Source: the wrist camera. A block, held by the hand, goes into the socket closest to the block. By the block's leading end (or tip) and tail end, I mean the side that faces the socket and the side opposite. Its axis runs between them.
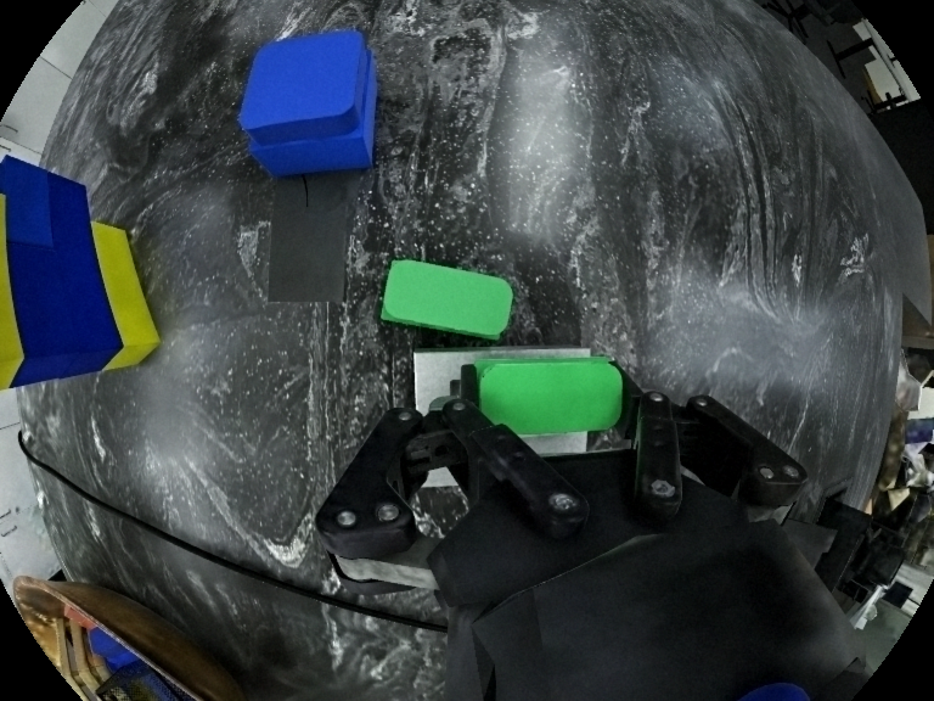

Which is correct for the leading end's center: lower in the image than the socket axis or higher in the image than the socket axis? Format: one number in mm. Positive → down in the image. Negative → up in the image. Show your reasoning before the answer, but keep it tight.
Leading end at [537, 389], socket at [512, 408]
Gap along the axis ≈ 7.3 mm
Pushed straight in, it lands at [532, 386]
Its miss has a component of 21.0 px up in the image
Scale that way ≈ 1.87 px/mm
Offset = 21.0 / 1.87 = 11.2 mm
Answer: -11.2
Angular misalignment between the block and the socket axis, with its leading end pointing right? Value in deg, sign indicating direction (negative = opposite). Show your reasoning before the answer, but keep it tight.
Leading end at [537, 389]
30 mm back along its center line: [549, 396]
If it were straight, that would be at [559, 402]
The difference has a component of 9.6 px left
At about 2.18 px/mm, that's 9.6 / 2.18 = 4.4 mm
Its tail end leans asin(4.4 / 30) = 8° that way, so its leading end points right
Answer: 8
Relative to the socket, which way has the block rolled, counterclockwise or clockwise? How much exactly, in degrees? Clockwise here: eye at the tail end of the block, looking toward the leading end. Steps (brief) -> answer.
Across its leading end, its midline runs from [536, 358] to [537, 419]
Matched to the socket, that would run from [536, 358] to [537, 419]
So it's rolled about 0°
Answer: 0 degrees
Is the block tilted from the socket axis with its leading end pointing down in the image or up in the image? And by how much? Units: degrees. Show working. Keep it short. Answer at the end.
Leading end at [537, 389]
30 mm back along its center line: [549, 396]
If it were straight, that would be at [559, 402]
The difference has a component of 6.0 px up in the image
At about 2.3 px/mm, that's 6.0 / 2.3 = 2.6 mm
Its tail end leans asin(2.6 / 30) = 5° that way, so its leading end points down in the image
Answer: Down, 5 degrees
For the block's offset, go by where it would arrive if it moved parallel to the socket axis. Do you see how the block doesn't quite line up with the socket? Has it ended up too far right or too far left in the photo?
It's ended up too far right.
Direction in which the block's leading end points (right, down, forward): [0.02, 0.00, 1.00]
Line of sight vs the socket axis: 20 degrees
